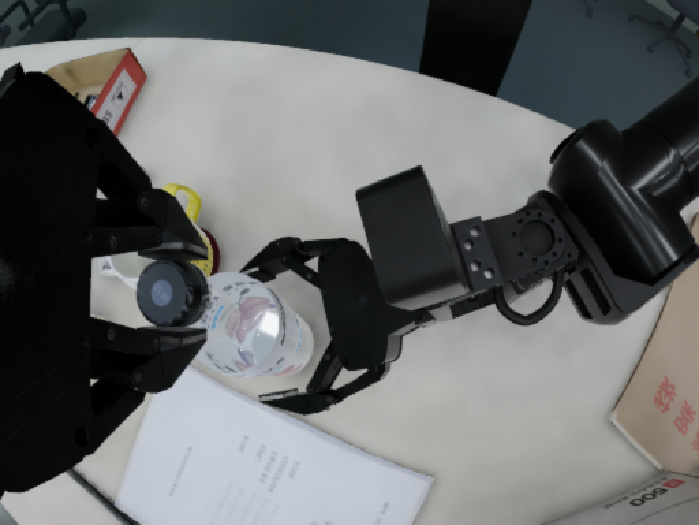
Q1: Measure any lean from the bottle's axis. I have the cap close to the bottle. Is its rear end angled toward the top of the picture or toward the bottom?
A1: Bottom
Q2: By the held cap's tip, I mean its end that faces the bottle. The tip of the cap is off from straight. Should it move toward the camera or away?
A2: toward
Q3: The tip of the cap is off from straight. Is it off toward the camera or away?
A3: away
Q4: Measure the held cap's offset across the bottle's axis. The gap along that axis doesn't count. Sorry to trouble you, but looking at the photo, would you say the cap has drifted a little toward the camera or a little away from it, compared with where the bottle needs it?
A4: away
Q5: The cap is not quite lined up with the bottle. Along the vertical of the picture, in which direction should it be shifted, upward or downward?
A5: Downward
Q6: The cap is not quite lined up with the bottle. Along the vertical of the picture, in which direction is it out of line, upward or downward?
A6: Upward
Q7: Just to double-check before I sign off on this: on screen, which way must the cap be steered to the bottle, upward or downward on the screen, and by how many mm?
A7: Downward, 3.5 mm
